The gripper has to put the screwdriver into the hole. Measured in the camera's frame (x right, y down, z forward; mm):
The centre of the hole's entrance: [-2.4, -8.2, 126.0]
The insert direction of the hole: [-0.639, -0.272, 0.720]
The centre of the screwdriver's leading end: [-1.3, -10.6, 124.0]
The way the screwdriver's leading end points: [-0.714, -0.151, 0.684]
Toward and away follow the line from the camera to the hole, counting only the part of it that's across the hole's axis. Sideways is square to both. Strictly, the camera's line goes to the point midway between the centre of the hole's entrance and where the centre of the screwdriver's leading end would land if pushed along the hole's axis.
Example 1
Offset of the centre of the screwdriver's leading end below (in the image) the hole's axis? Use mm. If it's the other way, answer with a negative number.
-2.7
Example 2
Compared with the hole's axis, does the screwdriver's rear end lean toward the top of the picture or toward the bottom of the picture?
Up
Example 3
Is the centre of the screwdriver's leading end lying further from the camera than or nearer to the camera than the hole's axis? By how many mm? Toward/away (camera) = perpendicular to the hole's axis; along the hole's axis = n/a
1.1 mm nearer
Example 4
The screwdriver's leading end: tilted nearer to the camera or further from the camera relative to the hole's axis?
Nearer
